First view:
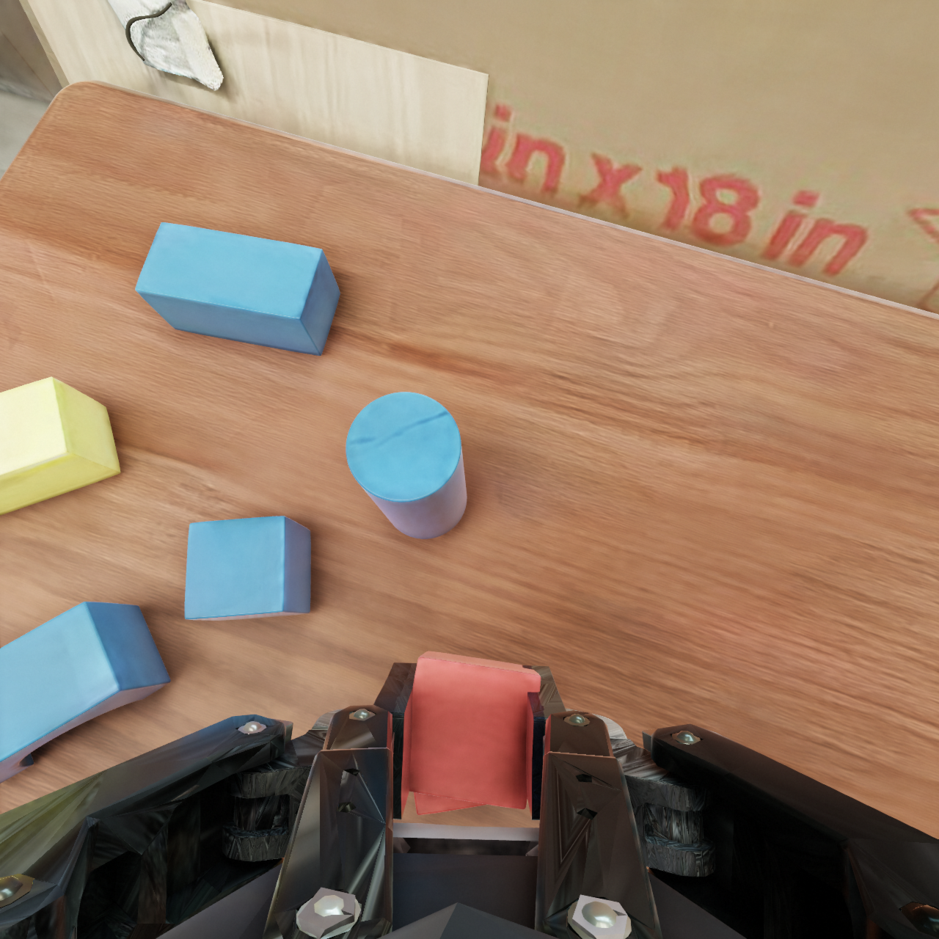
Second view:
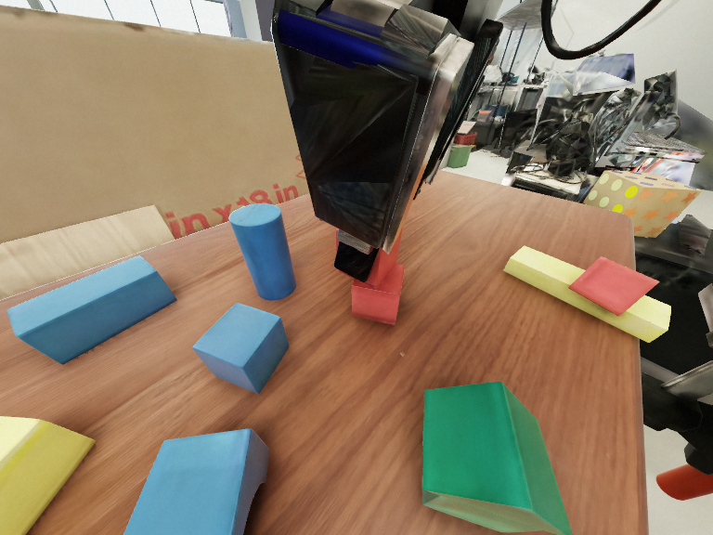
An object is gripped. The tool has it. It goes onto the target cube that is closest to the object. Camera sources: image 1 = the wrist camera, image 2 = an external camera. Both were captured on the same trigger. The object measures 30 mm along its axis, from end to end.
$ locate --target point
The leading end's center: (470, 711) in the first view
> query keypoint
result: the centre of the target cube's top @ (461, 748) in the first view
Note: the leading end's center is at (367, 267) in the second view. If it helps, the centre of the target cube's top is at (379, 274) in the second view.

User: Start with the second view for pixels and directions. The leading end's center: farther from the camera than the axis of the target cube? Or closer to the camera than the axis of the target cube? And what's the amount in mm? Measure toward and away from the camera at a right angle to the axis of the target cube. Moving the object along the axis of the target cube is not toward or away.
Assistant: farther, 5.3 mm

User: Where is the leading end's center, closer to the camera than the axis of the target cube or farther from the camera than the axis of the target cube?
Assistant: farther

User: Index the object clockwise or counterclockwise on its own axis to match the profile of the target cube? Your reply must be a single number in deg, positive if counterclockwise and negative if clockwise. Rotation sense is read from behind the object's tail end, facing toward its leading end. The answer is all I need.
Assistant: 18

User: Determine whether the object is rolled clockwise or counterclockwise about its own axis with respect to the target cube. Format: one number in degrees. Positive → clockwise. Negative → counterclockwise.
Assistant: 18
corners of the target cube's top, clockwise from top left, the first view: (401, 699), (504, 682), (523, 799), (416, 818)
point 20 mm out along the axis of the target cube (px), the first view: (458, 765)
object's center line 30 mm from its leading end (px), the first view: (470, 733)
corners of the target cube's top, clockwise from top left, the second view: (362, 257), (405, 264), (400, 295), (351, 285)
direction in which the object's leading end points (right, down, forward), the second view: [-0.05, 0.77, 0.64]
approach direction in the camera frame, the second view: [-0.02, 0.77, 0.64]
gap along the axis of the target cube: 0.7 mm
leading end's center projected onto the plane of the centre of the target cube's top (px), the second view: (367, 268)
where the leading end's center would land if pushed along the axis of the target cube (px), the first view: (470, 711)
